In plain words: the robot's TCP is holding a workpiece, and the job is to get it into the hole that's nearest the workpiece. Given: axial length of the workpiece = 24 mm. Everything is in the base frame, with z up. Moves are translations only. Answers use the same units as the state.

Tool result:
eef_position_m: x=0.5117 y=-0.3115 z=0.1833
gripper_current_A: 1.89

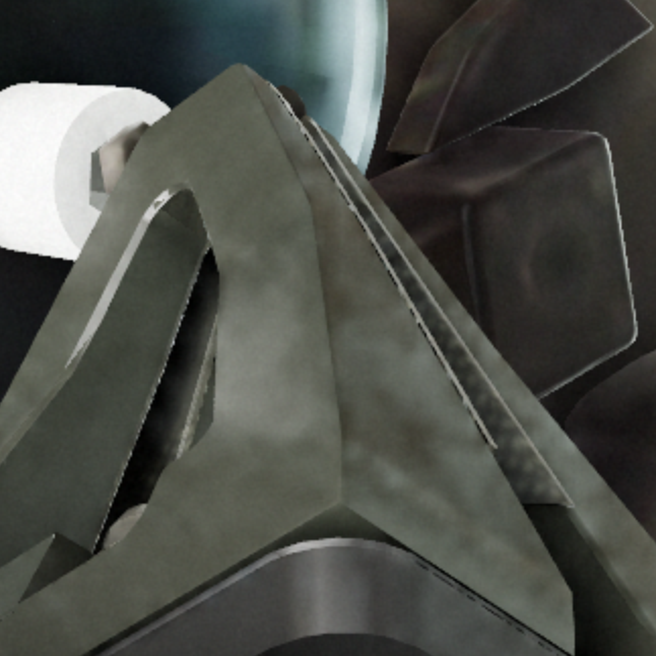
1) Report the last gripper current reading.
1.89 A
